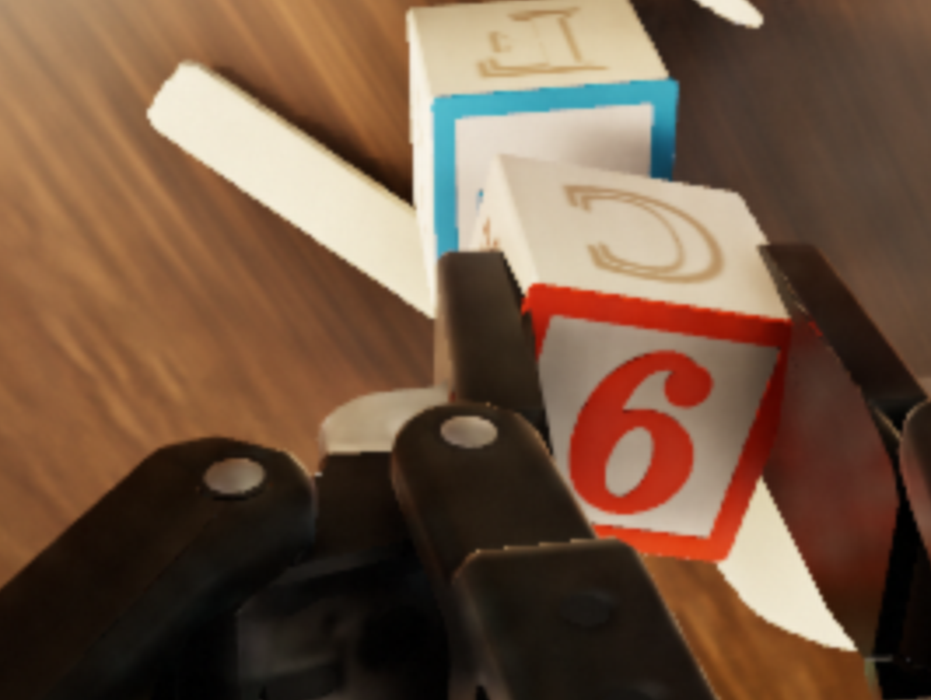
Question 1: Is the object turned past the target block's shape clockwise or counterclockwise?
clockwise

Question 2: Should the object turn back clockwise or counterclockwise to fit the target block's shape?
counterclockwise

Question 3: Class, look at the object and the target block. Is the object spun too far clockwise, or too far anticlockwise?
clockwise

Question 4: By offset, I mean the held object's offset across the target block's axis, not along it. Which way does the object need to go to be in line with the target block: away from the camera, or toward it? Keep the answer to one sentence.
It needs to go toward the camera.

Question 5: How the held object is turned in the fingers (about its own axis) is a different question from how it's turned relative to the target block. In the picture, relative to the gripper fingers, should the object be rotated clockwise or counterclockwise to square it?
It should be rotated counterclockwise.

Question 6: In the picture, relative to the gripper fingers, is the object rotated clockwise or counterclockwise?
It's rotated clockwise.

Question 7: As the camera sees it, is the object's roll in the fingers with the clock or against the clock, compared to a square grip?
with the clock
